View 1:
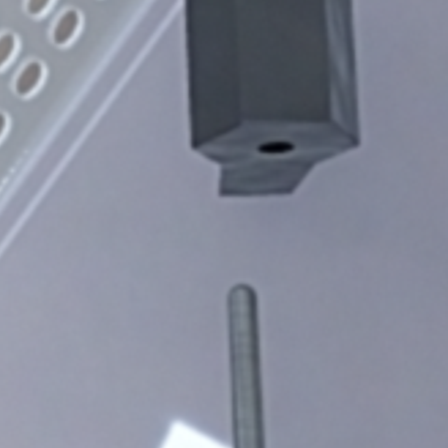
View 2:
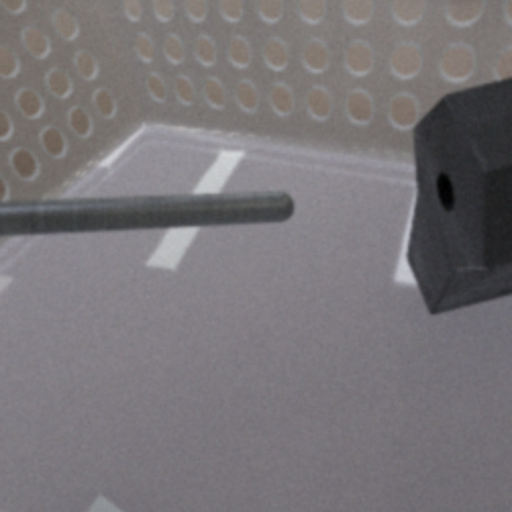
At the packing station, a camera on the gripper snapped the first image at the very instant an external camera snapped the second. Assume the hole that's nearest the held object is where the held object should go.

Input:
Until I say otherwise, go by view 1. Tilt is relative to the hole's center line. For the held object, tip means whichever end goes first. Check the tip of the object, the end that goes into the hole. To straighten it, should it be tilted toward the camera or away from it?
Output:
Toward the camera
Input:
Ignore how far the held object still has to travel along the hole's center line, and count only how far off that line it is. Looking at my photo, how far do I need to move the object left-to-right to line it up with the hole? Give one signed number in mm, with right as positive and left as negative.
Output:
+6.9 mm
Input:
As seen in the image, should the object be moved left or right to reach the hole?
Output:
Right
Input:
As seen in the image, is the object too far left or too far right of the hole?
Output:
Too far left
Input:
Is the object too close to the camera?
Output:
No.
